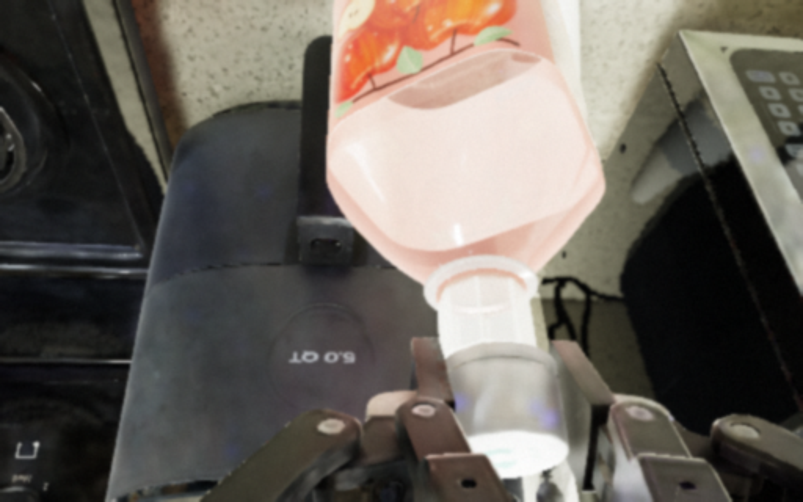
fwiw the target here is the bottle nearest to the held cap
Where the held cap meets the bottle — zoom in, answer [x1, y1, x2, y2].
[400, 292, 610, 502]
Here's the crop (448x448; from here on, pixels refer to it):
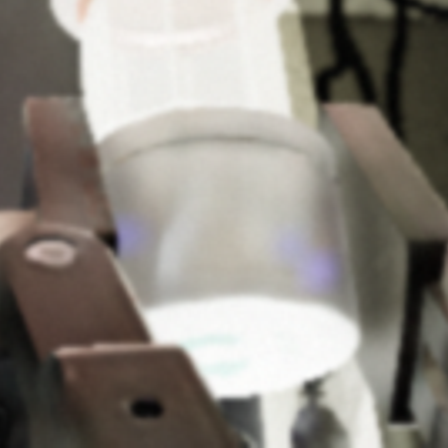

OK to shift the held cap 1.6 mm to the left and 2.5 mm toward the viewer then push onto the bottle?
No. That move goes the wrong way. Tilt the held cap's rear end 4° away from the viewer, pivoting on its leading end. Move the held cap 1.6 mm to the left and 2.5 mm away from the viewer. Then slide it straight on.
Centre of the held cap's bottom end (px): [205, 169]
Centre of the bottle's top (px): [189, 147]
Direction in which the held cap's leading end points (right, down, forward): [-0.01, -0.77, 0.64]
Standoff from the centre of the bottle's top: 4.3 mm
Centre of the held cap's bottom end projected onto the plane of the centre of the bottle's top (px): [201, 138]
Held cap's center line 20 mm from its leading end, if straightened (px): [225, 331]
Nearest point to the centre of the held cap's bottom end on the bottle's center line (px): [193, 179]
